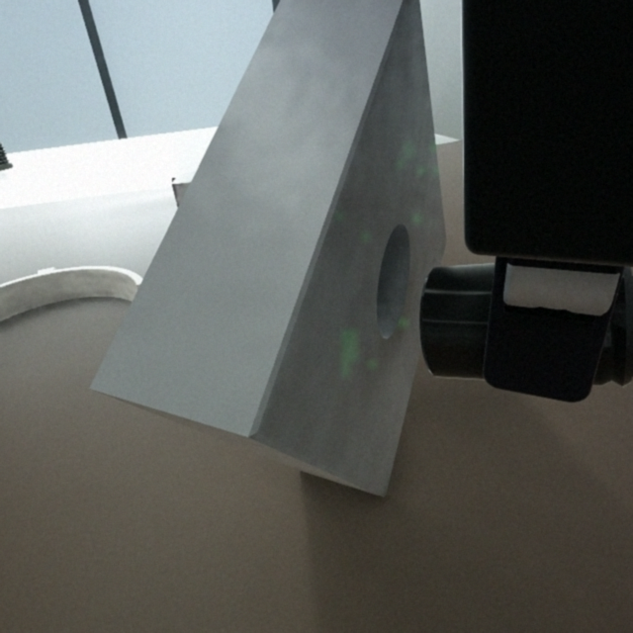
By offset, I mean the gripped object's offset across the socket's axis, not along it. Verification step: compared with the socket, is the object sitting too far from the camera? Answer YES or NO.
YES
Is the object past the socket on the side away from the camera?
Yes
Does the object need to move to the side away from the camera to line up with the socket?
No
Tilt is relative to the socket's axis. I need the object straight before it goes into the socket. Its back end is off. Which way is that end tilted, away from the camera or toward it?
Toward the camera.
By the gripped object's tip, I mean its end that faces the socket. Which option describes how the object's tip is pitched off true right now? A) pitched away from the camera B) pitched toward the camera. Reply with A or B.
A
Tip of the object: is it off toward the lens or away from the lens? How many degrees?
Away from the lens, 6°
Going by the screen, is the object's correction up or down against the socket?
The correction is up on the screen.
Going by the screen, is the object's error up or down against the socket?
The error is down on the screen.
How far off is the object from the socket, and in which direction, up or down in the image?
9.4 mm down
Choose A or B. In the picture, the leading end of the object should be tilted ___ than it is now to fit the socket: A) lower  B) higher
B
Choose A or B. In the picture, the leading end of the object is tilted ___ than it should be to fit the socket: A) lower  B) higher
A
